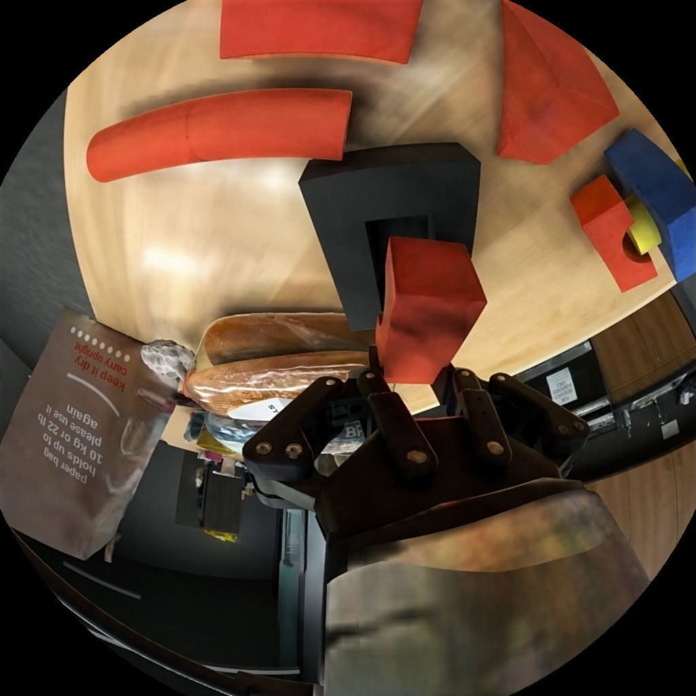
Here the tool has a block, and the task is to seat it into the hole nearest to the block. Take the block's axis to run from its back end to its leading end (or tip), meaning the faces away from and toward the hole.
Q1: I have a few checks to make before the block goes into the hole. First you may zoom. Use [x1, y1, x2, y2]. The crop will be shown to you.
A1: [320, 170, 530, 380]
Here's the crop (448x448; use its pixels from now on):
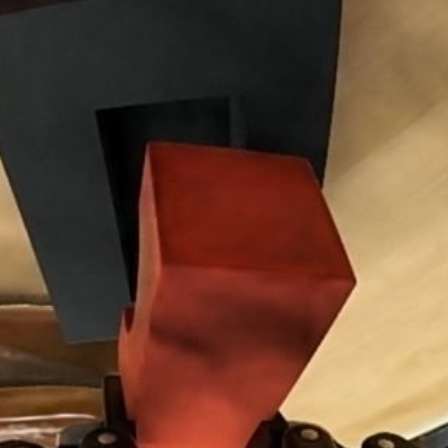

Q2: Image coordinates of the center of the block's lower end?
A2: [199, 264]

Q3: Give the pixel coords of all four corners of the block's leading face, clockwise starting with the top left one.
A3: [147, 139], [308, 157], [231, 349], [117, 344]

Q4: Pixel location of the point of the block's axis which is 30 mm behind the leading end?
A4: [213, 359]

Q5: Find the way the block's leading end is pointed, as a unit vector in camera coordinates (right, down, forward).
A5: [0.04, -0.85, 0.53]

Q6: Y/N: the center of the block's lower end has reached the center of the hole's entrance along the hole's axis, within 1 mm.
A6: No

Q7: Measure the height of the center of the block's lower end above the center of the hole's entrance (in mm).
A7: 20.6 mm

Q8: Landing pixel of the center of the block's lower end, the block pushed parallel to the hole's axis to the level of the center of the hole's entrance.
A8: [190, 211]

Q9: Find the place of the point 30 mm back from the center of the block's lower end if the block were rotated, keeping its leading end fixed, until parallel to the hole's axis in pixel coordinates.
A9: [214, 360]

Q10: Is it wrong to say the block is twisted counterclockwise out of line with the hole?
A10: Yes

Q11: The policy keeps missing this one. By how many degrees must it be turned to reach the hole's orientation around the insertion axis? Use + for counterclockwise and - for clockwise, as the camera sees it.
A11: 12°

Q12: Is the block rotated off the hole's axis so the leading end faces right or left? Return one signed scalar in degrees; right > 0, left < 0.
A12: 1

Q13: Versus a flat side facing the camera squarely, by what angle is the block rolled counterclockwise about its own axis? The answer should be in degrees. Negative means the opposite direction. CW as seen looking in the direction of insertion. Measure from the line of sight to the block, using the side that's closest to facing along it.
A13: -17

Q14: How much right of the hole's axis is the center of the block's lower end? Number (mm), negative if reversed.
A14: 2.8

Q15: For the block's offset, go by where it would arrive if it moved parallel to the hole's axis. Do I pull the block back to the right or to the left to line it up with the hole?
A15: left

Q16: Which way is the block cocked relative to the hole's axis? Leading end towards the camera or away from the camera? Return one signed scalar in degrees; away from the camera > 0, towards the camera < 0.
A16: 1

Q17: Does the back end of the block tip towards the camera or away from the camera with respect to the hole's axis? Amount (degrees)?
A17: Towards, 1 degree
